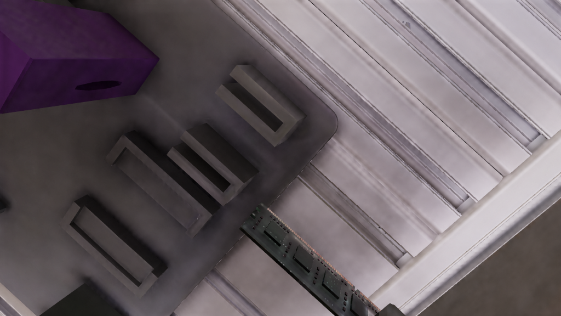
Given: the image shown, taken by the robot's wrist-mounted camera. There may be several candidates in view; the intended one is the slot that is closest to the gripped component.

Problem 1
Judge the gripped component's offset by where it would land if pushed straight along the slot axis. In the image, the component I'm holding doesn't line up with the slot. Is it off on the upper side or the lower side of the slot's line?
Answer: upper
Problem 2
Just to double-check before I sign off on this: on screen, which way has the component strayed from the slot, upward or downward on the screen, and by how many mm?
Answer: Upward, 2 mm
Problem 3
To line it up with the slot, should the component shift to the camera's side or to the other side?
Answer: the other side
